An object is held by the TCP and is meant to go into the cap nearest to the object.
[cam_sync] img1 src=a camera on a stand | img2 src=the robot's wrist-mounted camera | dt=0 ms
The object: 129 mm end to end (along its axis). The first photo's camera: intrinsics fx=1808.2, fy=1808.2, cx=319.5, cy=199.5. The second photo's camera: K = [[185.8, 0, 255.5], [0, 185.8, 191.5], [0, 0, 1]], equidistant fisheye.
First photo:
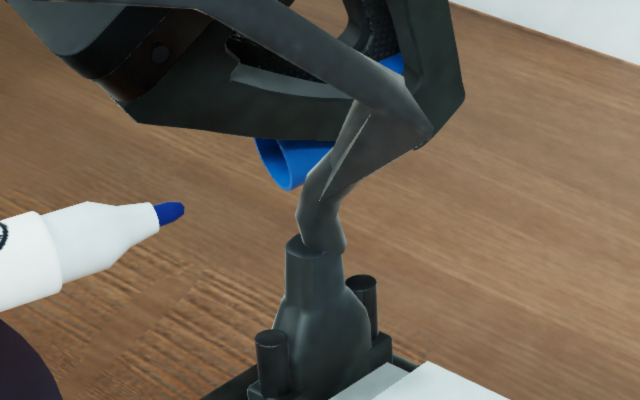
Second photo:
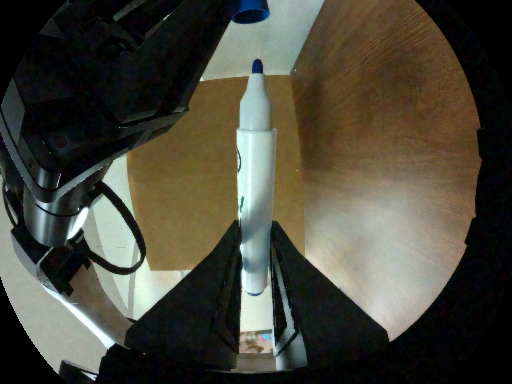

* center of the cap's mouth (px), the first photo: (271, 155)
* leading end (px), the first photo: (184, 207)
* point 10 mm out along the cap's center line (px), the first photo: (226, 176)
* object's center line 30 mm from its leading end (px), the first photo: (32, 255)
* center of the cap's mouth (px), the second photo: (250, 16)
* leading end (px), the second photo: (257, 58)
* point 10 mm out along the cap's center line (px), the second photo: (254, 37)
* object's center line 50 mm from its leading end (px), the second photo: (255, 181)
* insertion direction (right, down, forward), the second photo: [-0.15, -0.88, -0.45]
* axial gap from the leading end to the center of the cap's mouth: 20.6 mm
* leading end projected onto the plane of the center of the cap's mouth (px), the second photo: (249, 13)
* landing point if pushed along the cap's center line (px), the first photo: (280, 161)
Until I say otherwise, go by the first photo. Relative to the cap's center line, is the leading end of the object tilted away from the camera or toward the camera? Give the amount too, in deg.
away, 5 degrees
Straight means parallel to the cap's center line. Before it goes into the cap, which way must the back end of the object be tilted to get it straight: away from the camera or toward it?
The back end must be tilted 5° away from the camera.
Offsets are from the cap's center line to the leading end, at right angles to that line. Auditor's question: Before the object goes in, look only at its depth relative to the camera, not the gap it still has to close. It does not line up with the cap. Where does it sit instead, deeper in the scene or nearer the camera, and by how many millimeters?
Nearer the camera, 3.2 mm
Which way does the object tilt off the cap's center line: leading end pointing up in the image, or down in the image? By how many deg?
down, 7 degrees
